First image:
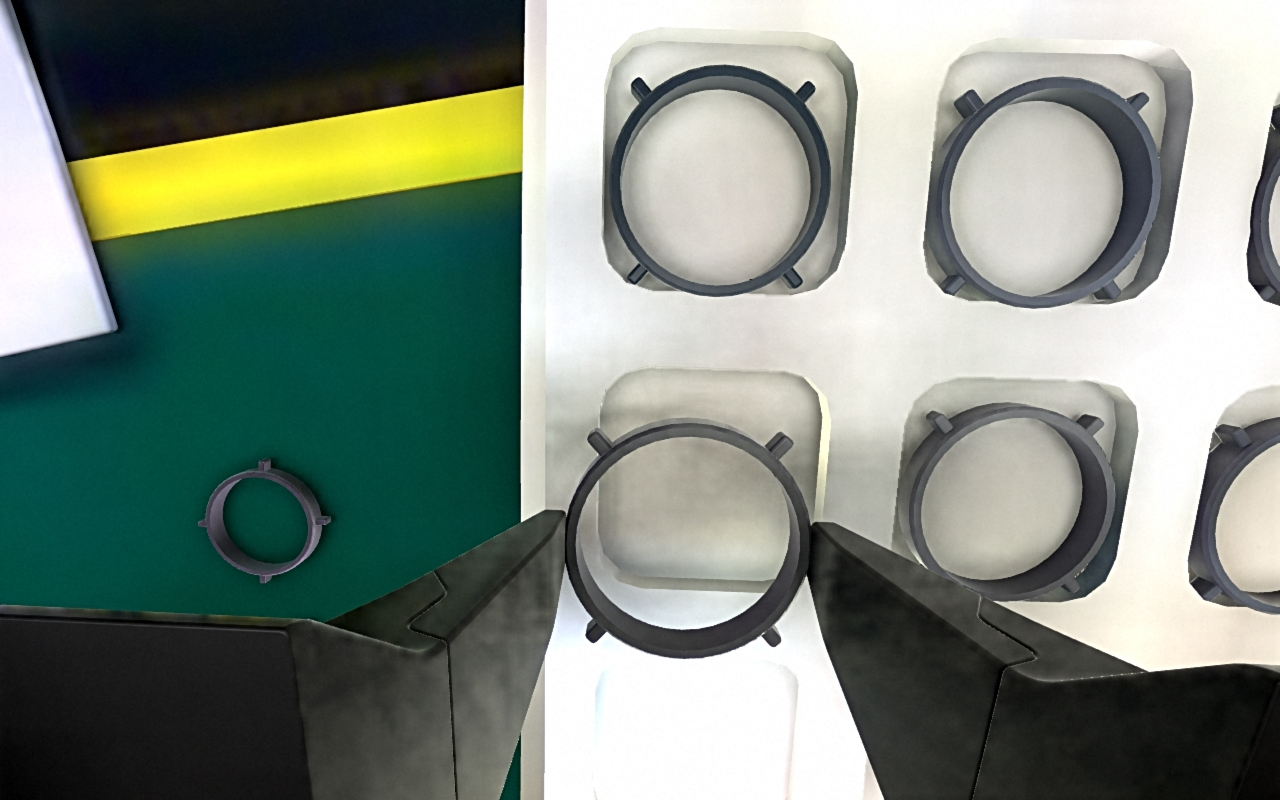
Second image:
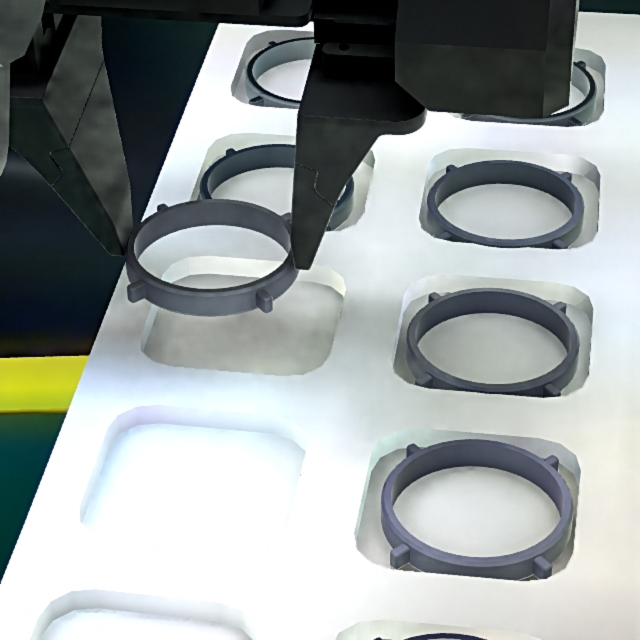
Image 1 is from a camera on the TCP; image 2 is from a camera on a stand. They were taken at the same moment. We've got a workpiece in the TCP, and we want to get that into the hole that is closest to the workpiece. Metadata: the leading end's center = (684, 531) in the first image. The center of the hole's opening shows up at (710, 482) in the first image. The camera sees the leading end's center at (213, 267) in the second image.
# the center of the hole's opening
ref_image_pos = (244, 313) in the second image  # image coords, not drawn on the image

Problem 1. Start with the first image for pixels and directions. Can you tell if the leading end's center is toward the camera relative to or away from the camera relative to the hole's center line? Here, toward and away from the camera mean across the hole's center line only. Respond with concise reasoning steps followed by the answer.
The first image: leading end at (684, 531), hole at (710, 482)
The second image: leading end at (213, 267), hole at (244, 313)
Let g be the gap along the axis, d the offset away from the first image's camera, and s the offset to the right in the first image
s ≈ -8.1 mm
In the first image it looks 7.1 mm out along the axis: 0.31 g + 0.95 d + 0.09 s = 7.1
In the second image it looks 12.6 mm out along the axis: 0.81 g - 0.58 d + 0.07 s = 12.6
Solving: g = 18.0 mm, d = 2.4 mm
Final answer: away

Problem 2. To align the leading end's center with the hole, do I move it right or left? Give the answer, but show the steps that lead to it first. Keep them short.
Leading end at (684, 531), hole at (710, 482)
Gap along the axis ≈ 18.0 mm
Pushed straight in, it lands at (679, 502)
Its miss has a component of 35.6 px left
Scale that way ≈ 4.39 px/mm
Offset = 35.6 / 4.39 = 8.1 mm
Final answer: right

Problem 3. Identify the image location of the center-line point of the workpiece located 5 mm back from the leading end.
(686, 541)

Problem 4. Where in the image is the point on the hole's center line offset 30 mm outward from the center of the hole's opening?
(730, 532)

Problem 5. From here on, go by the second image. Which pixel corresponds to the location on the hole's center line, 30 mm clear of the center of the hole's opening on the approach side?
(241, 222)

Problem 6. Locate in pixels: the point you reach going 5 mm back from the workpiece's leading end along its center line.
(212, 251)

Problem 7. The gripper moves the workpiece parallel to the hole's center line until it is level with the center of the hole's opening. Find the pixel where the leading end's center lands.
(215, 321)
